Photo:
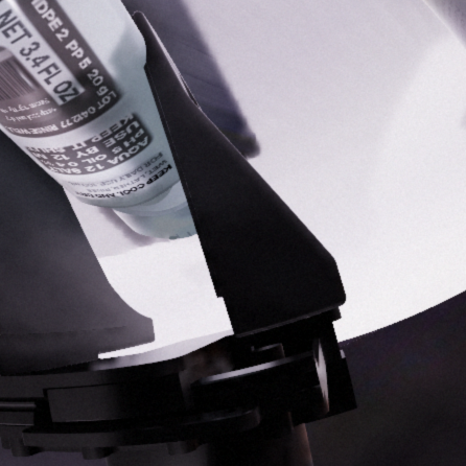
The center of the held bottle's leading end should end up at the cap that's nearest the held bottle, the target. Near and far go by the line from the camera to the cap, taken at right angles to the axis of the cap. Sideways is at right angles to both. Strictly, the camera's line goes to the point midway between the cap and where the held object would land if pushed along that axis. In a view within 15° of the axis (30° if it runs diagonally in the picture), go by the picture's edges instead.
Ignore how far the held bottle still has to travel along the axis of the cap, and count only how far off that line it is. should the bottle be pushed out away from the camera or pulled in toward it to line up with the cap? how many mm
pushed out away from the camera, 2 mm
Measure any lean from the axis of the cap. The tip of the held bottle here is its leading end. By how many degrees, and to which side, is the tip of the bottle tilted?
2° to the right
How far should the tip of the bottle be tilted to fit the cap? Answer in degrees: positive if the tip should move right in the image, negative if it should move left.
-2°
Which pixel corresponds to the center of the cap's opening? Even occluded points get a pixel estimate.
[163, 176]
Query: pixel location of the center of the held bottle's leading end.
[150, 181]
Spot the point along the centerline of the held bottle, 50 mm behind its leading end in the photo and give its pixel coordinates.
[74, 93]
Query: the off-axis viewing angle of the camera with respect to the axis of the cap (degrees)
37°
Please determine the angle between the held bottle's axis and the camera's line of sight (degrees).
37°
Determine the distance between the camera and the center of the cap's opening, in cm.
15.6 cm
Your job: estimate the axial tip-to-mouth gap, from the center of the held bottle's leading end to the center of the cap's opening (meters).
0.005 m
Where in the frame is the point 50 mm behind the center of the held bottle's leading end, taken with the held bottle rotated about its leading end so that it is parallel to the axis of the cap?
[77, 88]
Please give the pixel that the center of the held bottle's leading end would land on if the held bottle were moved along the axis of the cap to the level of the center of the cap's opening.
[155, 188]
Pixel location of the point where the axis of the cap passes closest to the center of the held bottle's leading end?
[158, 169]
